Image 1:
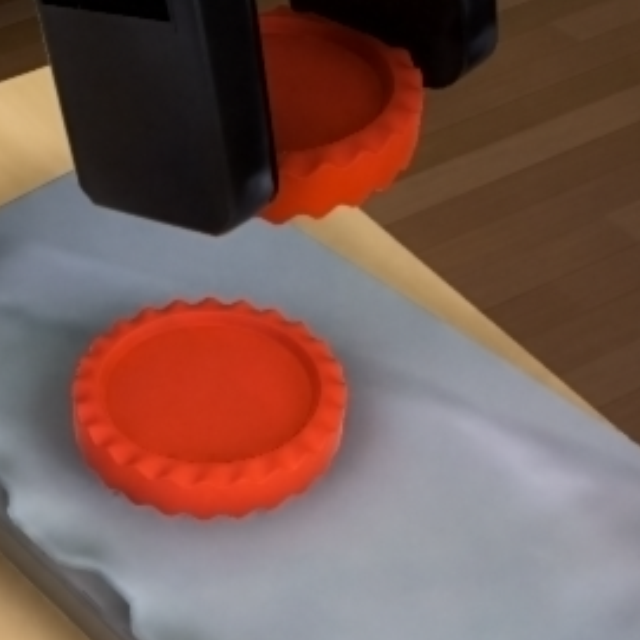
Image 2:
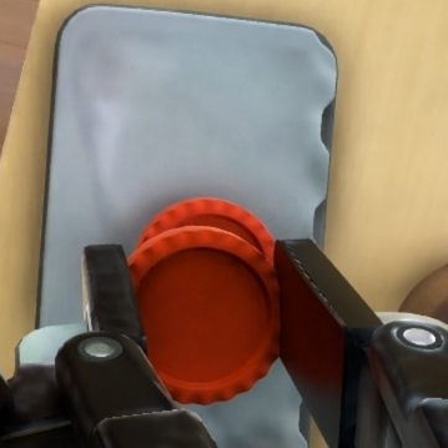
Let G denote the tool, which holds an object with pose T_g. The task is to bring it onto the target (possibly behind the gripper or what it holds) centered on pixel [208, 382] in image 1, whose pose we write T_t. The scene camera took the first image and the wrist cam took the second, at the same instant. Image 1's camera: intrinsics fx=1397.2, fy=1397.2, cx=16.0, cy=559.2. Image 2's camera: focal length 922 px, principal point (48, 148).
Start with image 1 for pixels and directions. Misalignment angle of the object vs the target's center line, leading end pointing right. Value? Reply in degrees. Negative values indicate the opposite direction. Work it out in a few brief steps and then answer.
Leading end at (259, 136)
10 mm back along its center line: (264, 47)
If it were straight, that would be at (265, 48)
The difference has a component of 1.3 px left
At about 10.17 px/mm, that's 1.3 / 10.17 = 0.1 mm
Its back end leans asin(0.1 / 10) = 1° that way, so its leading end points right
So: 1
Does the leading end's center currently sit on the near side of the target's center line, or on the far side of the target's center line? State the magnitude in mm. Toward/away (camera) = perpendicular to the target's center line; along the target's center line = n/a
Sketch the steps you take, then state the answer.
Image 1: leading end at (259, 136), target at (208, 382)
Image 2: leading end at (194, 310), target at (208, 273)
Let g be the gap along the axis, d the offset away from image 1's camera, and s the offset to the right in image 1
s ≈ 4.0 mm
In image 1 it looks 25.8 mm out along the axis: 0.73 g + 0.68 d - 0.01 s = 25.8
In image 2 it looks 6.8 mm across the axis (down is positive): 0.99 d - 0.12 s = 6.8
Solving: g = 28.5 mm, d = 7.4 mm
So: Far side, 7.4 mm
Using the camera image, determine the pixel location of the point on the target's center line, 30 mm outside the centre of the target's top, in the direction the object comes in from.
(218, 163)
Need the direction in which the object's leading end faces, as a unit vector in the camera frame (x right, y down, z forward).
[0.08, 0.65, 0.75]
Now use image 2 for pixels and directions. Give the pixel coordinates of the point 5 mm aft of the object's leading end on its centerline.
(199, 317)
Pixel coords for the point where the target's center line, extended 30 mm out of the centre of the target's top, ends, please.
(240, 302)
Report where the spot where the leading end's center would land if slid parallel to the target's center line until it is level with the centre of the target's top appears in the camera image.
(170, 282)
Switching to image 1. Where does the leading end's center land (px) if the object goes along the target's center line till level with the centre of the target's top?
(244, 342)
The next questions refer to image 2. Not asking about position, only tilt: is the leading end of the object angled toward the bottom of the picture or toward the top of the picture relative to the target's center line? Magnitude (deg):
Up, 1°
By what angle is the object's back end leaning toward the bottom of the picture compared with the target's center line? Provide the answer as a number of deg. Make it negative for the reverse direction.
1
